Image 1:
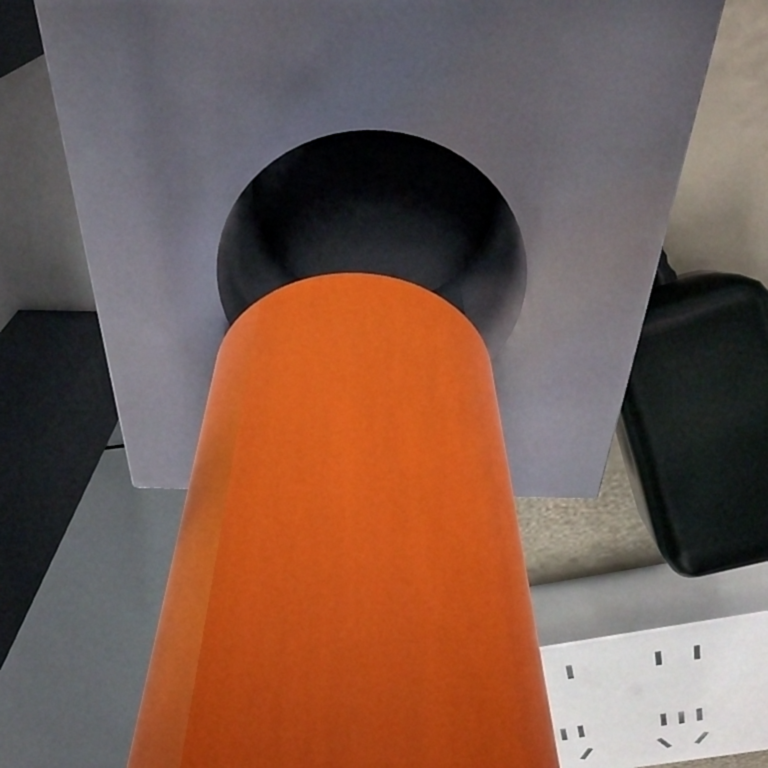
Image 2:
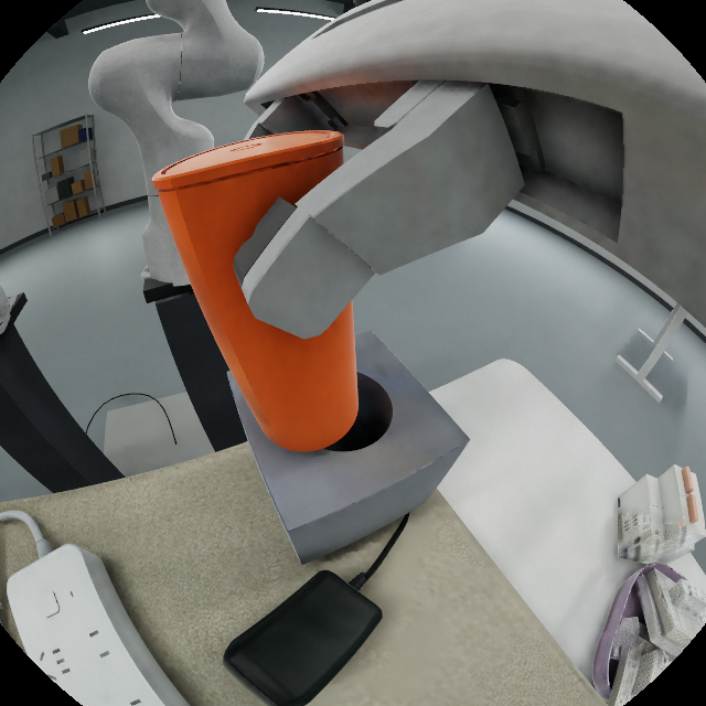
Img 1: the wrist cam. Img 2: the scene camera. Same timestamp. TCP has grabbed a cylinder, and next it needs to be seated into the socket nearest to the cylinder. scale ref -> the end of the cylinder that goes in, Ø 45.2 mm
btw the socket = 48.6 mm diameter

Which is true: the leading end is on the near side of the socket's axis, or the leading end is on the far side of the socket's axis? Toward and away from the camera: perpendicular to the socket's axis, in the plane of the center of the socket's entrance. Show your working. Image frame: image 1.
Image 1: leading end at (354, 383), socket at (371, 285)
Image 2: leading end at (307, 406), socket at (340, 406)
Let g be the gap along the axis, d the offset away from image 1's camera, and s the offset to the right in image 1
s ≈ -2.3 mm
In image 1 it looks 16.2 mm out along the axis: 0.45 g + 0.89 d + 0.02 s = 16.2
In image 2 it looks -1.6 mm out along the axis: 0.62 g - 0.4 d - 0.67 s = -1.6
Solving: g = 5.1 mm, d = 15.7 mm
Answer: far side
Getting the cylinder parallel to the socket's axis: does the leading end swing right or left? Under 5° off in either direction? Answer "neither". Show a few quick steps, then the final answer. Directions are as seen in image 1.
Leading end at (354, 383)
50 mm back along its center line: (348, 672)
If it were straight, that would be at (342, 632)
The difference has a component of 6.4 px right
At about 8.7 px/mm, that's 6.4 / 8.7 = 0.7 mm
Its back end leans asin(0.7 / 50) = 1° that way, so its leading end points left
Answer: neither
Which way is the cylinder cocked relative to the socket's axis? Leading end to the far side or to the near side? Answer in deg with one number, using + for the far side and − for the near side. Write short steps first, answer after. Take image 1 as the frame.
If it were straight, the cylinder would be seen about 34° from end-on
It's seen about 43° from end-on
Its back end leans 43 - 34 = 9° to the far side, so its leading end points to the near side
Answer: -9
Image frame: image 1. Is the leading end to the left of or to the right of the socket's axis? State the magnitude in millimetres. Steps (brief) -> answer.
Leading end at (354, 383), socket at (371, 285)
Gap along the axis ≈ 5.0 mm
Pushed straight in, it lands at (355, 366)
Its miss has a component of 14.0 px left
Scale that way ≈ 6.04 px/mm
Offset = 14.0 / 6.04 = 2.3 mm
Answer: left, 2.3 mm
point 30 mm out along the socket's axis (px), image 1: (370, 391)
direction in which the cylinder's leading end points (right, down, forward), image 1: [-0.01, -0.69, 0.73]
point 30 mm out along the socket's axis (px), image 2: (345, 359)
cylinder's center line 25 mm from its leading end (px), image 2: (296, 370)
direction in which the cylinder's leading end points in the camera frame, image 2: [0.05, 0.69, 0.73]
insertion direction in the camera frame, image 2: [-0.09, 0.75, 0.66]
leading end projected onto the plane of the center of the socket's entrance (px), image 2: (307, 413)
